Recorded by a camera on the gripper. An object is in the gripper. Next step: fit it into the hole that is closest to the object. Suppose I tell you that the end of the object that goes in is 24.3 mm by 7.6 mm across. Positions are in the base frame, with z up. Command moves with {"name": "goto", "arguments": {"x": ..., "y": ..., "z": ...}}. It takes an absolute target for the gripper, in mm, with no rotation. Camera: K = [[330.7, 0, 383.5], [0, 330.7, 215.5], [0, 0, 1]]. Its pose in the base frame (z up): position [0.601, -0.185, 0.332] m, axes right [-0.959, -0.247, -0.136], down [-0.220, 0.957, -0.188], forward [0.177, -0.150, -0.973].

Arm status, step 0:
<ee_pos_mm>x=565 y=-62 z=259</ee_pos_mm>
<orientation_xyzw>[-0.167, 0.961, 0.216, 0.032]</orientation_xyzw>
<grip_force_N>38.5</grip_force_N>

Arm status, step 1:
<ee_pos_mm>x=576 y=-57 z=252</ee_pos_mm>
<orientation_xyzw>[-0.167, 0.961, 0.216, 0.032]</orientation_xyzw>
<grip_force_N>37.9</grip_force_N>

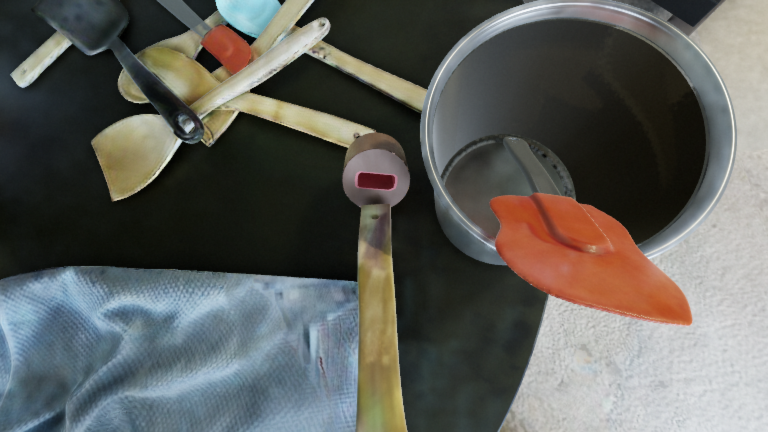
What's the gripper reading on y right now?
-57 mm
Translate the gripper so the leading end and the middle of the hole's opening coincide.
{"name": "goto", "arguments": {"x": 579, "y": -75, "z": 262}}
